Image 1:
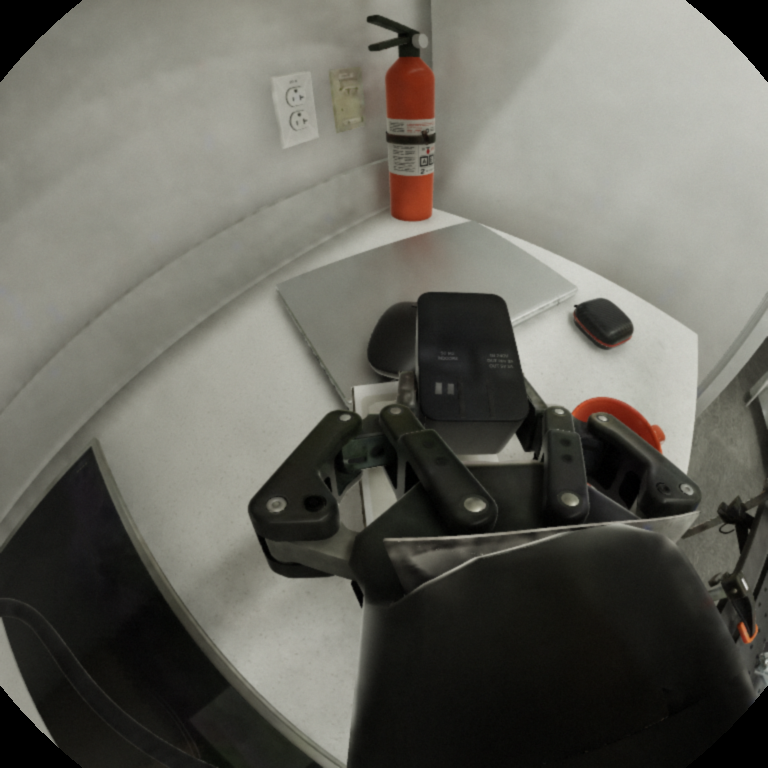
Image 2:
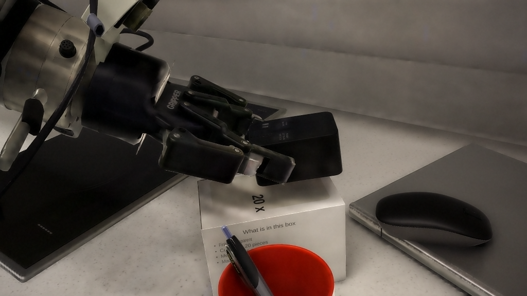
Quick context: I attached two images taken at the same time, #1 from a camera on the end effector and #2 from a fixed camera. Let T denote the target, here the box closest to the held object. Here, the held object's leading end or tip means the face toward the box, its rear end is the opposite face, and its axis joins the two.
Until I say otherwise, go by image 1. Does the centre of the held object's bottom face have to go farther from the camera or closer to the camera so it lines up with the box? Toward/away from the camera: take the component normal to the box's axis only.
Closer
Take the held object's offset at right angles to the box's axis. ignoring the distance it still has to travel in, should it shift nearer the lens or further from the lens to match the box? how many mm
nearer the lens, 33.5 mm
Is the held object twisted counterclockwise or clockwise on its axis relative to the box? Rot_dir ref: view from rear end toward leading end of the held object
Clockwise
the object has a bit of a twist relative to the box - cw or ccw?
cw
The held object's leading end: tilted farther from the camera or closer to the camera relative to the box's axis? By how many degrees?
5.2 degrees farther
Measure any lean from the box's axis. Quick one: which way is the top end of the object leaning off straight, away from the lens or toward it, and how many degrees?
Toward the lens, 5.2°
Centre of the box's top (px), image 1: [429, 465]
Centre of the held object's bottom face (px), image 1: [457, 391]
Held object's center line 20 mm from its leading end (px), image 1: [463, 371]
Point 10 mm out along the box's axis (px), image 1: [431, 458]
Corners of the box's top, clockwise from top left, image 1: [350, 385], [470, 371], [526, 558], [368, 588]
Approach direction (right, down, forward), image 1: [0.04, 0.60, 0.80]
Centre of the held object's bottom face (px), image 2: [298, 167]
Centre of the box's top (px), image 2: [266, 191]
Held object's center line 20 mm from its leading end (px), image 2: [294, 148]
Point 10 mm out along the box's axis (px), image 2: [265, 182]
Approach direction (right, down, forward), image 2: [0.08, 0.88, 0.46]
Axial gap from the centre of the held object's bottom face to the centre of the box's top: 32.0 mm
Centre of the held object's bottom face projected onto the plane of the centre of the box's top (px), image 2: [299, 197]
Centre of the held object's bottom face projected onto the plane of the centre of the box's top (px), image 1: [451, 421]
